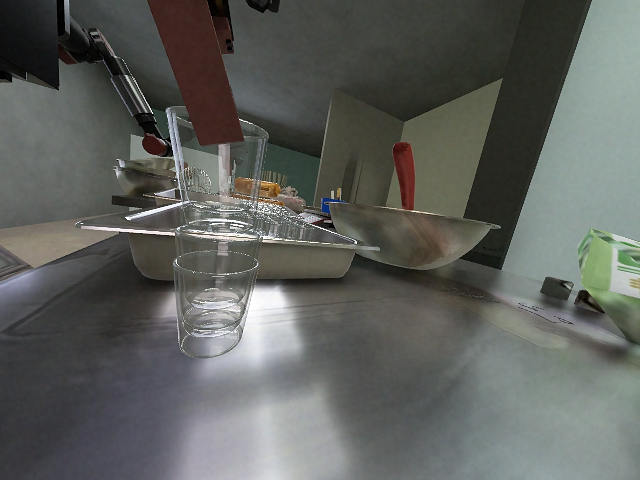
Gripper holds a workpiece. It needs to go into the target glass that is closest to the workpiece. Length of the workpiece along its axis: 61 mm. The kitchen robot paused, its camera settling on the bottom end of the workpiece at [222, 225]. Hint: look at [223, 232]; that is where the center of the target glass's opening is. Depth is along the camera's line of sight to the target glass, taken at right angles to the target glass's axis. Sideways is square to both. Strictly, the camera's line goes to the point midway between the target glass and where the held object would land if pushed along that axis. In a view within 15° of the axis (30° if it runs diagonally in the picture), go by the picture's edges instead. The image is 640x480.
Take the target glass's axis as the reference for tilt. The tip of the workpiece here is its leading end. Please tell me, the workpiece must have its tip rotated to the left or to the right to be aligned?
To the left.
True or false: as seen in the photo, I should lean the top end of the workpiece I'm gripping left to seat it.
False
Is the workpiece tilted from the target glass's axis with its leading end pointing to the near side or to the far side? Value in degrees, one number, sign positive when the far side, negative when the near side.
+5
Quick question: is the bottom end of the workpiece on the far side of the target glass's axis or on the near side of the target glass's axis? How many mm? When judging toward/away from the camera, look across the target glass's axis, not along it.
Can't tell exactly from this view: somewhere between 4 mm to the near side and 12 mm to the far side. I'd look again from closer, or from another side.
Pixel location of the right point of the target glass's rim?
[260, 235]
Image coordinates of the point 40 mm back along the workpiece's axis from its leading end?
[222, 161]
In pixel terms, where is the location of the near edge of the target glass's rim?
[222, 239]
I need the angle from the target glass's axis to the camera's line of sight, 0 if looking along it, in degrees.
80 degrees
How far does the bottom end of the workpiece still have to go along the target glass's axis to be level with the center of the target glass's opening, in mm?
4 mm
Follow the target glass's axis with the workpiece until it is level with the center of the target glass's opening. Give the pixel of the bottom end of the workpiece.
[222, 231]
